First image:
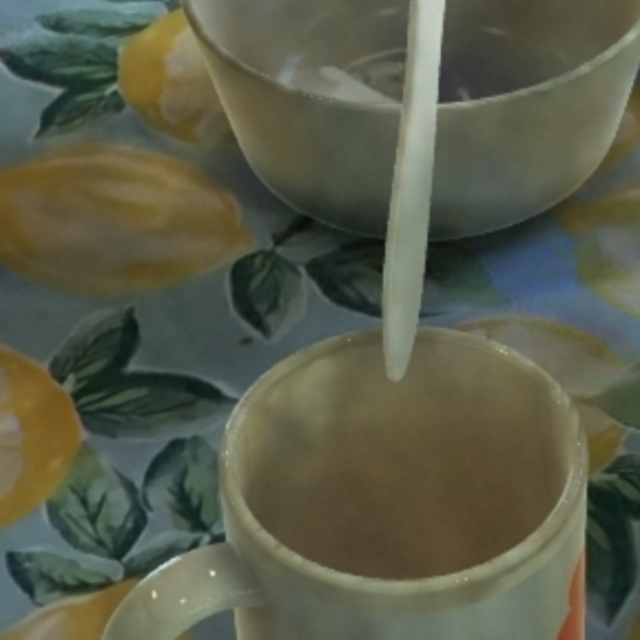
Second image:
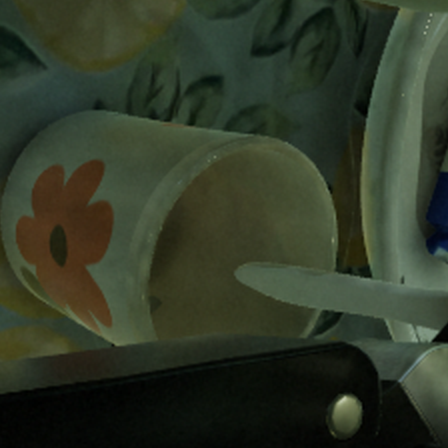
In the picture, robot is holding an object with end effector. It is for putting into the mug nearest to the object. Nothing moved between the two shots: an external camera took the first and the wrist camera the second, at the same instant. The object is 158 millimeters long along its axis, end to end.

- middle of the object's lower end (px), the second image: (237, 274)
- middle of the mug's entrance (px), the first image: (403, 452)
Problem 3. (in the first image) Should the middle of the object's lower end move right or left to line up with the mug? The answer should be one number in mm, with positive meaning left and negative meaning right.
-1.1
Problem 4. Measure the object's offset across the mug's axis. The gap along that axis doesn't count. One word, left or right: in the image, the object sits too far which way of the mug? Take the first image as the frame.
left
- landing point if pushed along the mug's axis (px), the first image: (396, 412)
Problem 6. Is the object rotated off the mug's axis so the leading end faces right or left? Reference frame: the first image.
left
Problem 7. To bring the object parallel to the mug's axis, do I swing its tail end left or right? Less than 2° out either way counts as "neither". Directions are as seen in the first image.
left
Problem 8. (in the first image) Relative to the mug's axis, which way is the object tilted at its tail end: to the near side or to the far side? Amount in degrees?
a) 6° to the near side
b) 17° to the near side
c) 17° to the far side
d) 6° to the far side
c
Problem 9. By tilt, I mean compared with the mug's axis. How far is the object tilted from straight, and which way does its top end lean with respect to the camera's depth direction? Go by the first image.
17 degrees, top end away from the camera
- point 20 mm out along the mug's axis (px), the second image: (292, 285)
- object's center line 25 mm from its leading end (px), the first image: (404, 280)
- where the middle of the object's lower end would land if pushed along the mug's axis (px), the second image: (216, 267)
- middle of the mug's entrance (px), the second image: (248, 269)
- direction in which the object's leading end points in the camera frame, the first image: [-0.09, 0.94, 0.32]
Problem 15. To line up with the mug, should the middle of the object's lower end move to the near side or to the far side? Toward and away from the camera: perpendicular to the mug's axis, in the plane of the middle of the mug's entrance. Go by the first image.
near side
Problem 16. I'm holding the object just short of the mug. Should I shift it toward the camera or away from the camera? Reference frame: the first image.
I should shift it toward the camera.
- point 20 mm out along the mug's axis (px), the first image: (400, 387)
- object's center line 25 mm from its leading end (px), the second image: (278, 281)
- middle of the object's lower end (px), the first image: (395, 380)
